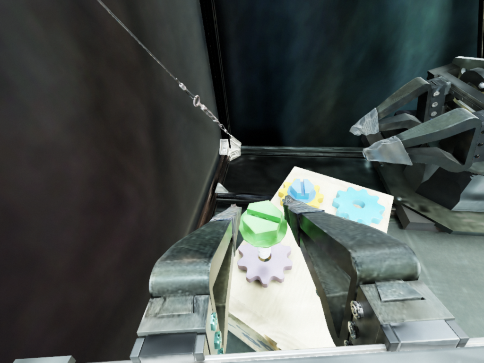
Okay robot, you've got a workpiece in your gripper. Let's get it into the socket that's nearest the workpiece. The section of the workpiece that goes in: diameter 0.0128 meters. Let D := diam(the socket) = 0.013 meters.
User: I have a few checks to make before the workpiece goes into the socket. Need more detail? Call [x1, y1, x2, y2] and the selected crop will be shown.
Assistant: [220, 200, 320, 300]
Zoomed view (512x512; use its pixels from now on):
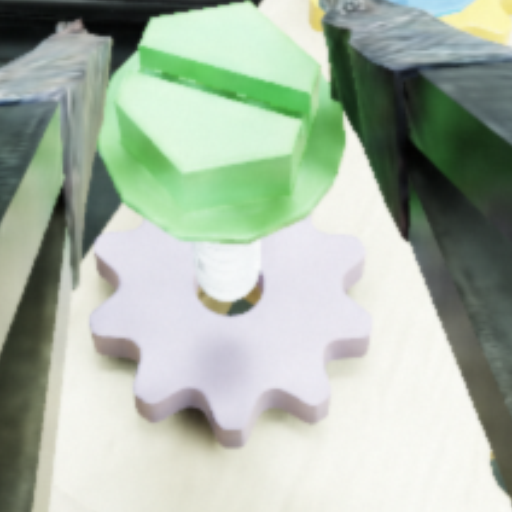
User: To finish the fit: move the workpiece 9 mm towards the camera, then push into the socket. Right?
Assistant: No. That move goes the wrong way. Swing the workpiece's upper end 6 degrees away from the camera, pivoting on its bottom. Shift the workpiece 9 mm away from the camera. Then guide it straight in.
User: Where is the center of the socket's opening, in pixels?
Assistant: (228, 281)
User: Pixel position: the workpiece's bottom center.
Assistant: (227, 270)
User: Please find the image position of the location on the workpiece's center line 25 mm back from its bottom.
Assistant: (223, 205)
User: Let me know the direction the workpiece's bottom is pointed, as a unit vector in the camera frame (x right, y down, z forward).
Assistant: [0.10, 0.65, 0.75]
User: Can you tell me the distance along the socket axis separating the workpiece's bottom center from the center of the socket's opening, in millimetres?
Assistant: 21
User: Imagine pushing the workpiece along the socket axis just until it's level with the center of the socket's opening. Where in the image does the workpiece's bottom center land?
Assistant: (228, 327)
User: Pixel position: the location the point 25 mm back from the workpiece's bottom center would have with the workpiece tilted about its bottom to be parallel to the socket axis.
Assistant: (225, 190)
